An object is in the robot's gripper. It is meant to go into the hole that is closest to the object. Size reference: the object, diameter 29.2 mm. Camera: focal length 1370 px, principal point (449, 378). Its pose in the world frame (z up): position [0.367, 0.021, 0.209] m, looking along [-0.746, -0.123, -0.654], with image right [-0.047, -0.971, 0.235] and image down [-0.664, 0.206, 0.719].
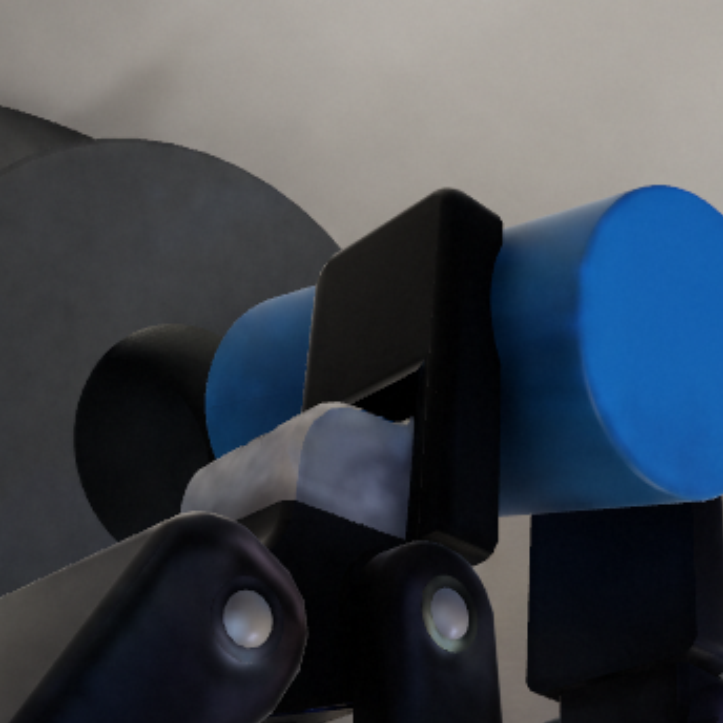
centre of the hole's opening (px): (189, 446)
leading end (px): (305, 412)
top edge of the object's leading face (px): (276, 297)
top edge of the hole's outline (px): (154, 325)
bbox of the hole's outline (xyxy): [73, 324, 291, 573]
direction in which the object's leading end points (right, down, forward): [-0.66, 0.13, 0.74]
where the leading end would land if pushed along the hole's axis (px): (180, 449)
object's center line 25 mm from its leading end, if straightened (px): (441, 372)
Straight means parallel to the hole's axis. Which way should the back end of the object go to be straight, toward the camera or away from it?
Away from the camera, by 2°.
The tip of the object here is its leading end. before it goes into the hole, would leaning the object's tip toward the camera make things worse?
no
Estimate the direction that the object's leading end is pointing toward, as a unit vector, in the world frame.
[-0.60, 0.58, -0.55]
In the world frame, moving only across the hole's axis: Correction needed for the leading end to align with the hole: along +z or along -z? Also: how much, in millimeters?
0.6 mm -z
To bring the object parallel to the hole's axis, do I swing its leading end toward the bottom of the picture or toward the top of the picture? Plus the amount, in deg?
3° down
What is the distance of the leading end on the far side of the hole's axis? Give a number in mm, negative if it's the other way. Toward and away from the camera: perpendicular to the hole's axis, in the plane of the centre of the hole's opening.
-1.5
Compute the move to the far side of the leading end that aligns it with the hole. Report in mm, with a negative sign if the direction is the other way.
1.5
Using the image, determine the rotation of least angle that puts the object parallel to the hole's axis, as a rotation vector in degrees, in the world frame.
[3, 3, 0]
